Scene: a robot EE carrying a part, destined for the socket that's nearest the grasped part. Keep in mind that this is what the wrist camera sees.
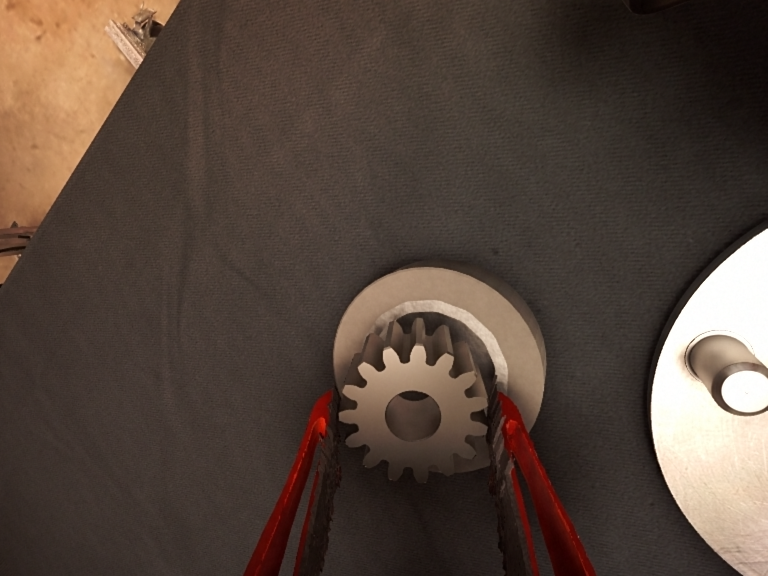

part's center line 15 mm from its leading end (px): (413, 399)
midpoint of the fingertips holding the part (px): (413, 391)

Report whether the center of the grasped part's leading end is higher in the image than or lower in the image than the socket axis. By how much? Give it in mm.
0 mm
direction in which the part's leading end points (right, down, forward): [0.07, -0.22, 0.97]
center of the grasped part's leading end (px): (414, 379)
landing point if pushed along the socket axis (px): (419, 372)
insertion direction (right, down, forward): [0.35, -0.20, 0.92]
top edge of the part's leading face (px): (414, 317)
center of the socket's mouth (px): (429, 374)
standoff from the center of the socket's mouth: 7 mm
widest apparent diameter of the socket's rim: 131 px
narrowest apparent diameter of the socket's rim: 116 px
